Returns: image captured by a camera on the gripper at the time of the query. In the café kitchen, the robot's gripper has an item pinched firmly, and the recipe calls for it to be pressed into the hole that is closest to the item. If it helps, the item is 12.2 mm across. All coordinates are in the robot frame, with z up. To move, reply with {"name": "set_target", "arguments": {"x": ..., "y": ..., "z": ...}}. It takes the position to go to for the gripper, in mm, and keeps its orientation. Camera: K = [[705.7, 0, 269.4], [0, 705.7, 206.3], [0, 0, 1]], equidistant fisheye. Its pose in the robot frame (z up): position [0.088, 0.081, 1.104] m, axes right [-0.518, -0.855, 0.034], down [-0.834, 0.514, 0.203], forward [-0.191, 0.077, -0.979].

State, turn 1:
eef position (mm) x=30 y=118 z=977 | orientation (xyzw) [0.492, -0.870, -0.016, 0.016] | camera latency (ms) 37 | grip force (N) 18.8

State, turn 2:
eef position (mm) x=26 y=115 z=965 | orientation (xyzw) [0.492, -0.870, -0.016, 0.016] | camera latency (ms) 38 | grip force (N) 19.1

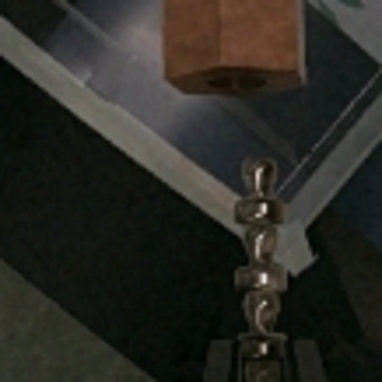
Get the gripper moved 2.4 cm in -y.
{"name": "set_target", "arguments": {"x": 26, "y": 91, "z": 965}}

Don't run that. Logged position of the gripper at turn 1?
x=30 y=118 z=977

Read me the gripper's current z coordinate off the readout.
965 mm
